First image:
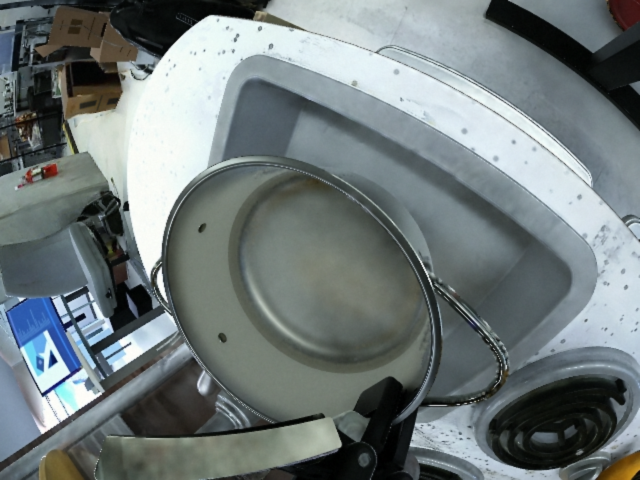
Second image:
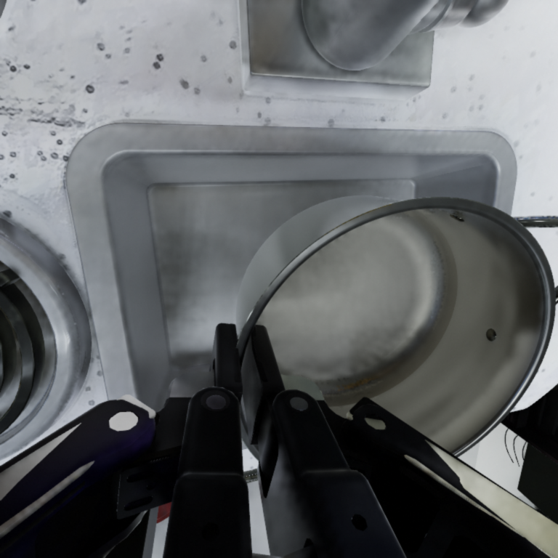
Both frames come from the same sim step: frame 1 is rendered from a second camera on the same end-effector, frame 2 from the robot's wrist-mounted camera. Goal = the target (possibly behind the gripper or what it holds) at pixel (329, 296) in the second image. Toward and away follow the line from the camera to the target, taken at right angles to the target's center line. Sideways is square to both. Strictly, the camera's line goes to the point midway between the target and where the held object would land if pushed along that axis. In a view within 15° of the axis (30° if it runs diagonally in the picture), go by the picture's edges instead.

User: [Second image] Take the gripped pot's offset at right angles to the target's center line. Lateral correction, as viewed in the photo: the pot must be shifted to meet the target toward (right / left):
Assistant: Left

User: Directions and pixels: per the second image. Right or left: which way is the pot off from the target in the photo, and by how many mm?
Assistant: Right, 1.8 mm

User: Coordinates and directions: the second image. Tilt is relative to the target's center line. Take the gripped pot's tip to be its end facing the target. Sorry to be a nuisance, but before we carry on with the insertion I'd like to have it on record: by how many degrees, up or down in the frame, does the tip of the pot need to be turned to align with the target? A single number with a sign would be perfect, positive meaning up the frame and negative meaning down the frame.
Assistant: -8°

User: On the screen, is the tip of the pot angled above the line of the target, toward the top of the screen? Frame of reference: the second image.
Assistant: Yes

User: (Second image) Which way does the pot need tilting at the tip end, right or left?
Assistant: Left

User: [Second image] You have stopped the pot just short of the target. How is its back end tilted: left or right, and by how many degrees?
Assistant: Left, 3°
